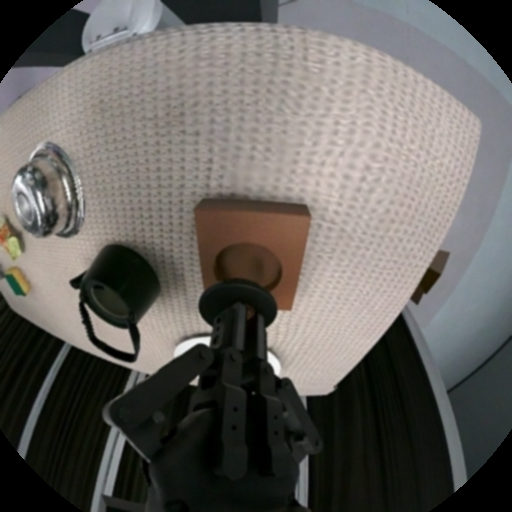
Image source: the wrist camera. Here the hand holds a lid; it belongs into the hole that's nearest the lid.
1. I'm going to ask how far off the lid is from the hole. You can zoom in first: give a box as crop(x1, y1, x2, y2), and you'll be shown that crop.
crop(170, 190, 330, 350)
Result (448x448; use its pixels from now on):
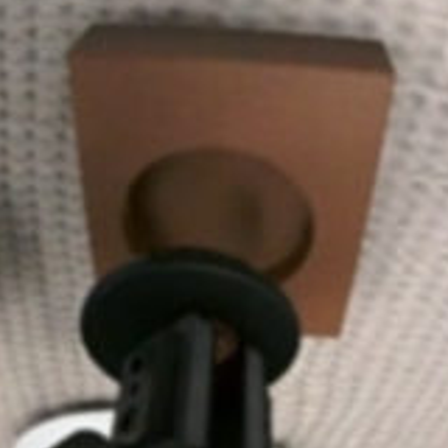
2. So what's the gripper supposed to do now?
Swing the lid's back end 3° left, pivoting on its leading end. Move the lid 3 mm right and 6 mm to the near side. Then slide it straight in.
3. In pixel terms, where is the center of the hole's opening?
(216, 230)
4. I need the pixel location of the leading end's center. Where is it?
(191, 310)
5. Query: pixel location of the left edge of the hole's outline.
(120, 214)
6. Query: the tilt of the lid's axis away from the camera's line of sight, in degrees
47°
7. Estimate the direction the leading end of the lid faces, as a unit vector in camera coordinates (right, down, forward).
[0.00, -0.57, 0.82]
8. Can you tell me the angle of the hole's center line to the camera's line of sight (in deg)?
39°
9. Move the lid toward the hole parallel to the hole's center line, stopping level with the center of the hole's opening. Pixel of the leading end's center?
(203, 243)
